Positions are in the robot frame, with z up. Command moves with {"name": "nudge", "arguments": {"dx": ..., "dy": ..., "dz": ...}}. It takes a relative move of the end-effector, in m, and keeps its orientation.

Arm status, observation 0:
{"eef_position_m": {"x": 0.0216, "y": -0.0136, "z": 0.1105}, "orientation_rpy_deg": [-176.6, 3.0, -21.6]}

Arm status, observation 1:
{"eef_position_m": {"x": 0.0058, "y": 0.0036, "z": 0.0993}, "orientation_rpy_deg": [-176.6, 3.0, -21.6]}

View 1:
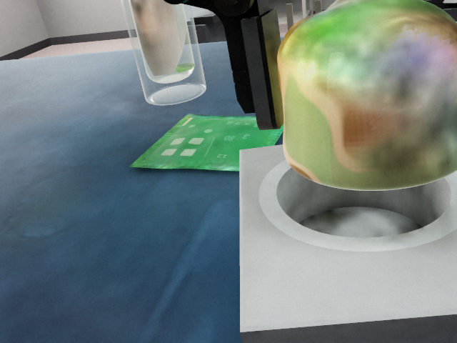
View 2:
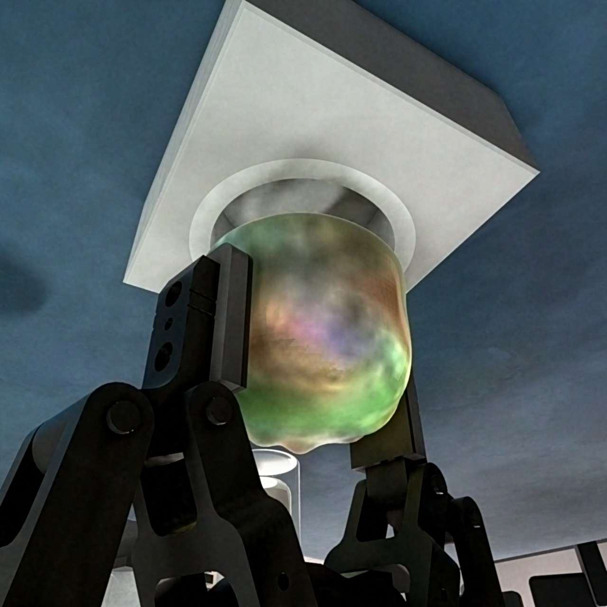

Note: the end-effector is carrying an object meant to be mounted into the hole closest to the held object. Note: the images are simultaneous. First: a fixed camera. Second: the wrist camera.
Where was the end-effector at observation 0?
{"x": 0.0216, "y": -0.0136, "z": 0.1105}
